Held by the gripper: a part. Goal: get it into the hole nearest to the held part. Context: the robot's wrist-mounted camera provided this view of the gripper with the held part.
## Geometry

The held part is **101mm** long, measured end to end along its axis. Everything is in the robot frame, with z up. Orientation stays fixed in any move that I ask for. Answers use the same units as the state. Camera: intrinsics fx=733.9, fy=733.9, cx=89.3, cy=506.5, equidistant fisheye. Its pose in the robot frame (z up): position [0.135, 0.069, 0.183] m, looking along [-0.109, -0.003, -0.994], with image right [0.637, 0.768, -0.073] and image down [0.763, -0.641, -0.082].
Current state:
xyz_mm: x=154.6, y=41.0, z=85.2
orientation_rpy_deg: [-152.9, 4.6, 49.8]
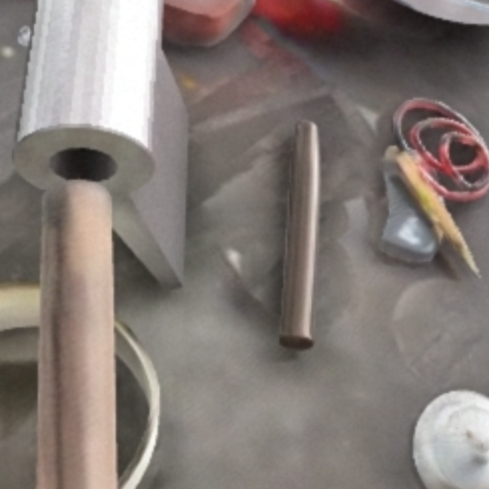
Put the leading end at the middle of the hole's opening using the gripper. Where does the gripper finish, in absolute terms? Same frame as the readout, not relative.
x=147.3, y=47.8, z=79.5

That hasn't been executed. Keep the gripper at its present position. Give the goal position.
x=154.6, y=41.0, z=85.2
